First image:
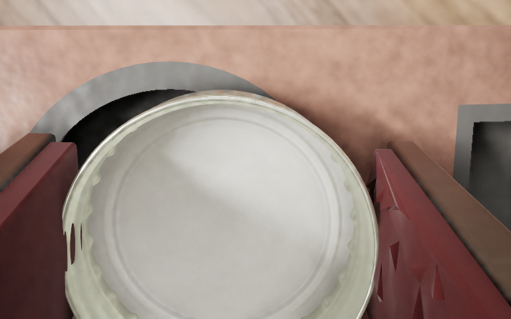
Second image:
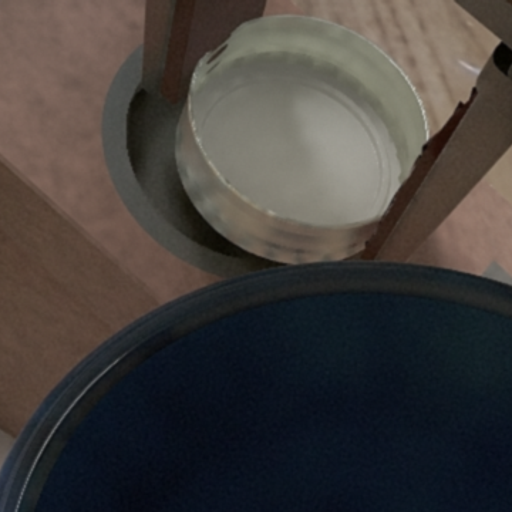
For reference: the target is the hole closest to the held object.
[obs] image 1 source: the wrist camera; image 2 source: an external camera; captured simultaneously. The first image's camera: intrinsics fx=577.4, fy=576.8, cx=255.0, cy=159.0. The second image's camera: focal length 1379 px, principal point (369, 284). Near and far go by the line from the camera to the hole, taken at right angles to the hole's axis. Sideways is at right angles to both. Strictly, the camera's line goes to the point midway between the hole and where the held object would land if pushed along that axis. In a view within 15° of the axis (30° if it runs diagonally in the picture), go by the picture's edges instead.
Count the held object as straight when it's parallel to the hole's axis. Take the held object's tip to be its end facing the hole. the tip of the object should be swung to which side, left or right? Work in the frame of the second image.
left
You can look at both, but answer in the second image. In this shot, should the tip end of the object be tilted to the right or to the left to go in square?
It should be tilted to the left.
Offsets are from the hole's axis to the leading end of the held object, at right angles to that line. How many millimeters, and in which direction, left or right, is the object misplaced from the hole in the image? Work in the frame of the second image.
7.2 mm, right
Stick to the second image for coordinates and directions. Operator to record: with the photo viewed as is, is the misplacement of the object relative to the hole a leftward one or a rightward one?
Rightward
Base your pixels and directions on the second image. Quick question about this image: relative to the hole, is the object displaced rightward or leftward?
It's displaced rightward.
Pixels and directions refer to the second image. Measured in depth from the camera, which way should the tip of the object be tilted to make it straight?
Away from the camera
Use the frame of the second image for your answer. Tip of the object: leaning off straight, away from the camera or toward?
Toward
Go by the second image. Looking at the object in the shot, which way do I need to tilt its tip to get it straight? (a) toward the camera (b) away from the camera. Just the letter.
b
